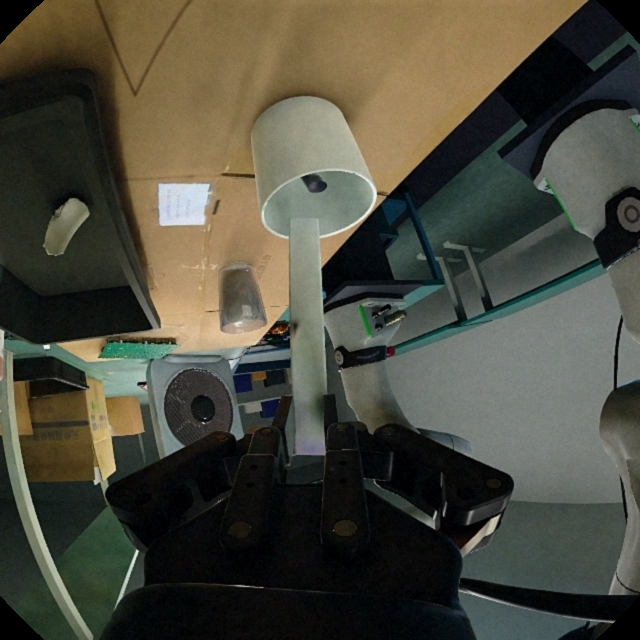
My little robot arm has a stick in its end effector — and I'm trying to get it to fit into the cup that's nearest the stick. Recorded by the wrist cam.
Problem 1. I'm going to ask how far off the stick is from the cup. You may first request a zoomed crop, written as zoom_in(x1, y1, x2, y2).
zoom_in(160, 70, 460, 370)
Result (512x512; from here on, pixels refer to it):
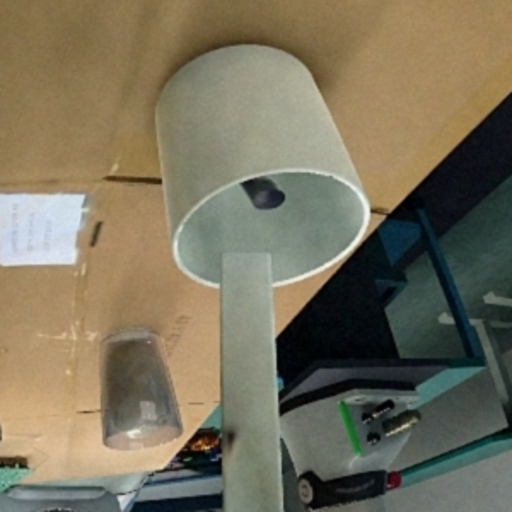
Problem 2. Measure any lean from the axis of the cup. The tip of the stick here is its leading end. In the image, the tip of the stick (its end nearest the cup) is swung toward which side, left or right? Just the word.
right
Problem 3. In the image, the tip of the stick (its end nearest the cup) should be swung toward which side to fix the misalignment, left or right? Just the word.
left
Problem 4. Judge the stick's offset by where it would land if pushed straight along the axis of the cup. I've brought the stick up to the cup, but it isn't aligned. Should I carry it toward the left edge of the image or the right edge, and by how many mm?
The right edge, 13 mm
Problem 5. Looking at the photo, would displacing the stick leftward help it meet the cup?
No
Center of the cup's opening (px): (273, 238)
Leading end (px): (245, 254)
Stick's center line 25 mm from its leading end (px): (245, 309)
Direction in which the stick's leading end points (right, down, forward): [-0.04, -0.97, 0.24]
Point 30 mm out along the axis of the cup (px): (289, 300)
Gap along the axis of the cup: 6 mm
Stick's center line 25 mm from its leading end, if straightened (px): (257, 307)
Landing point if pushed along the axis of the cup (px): (242, 243)
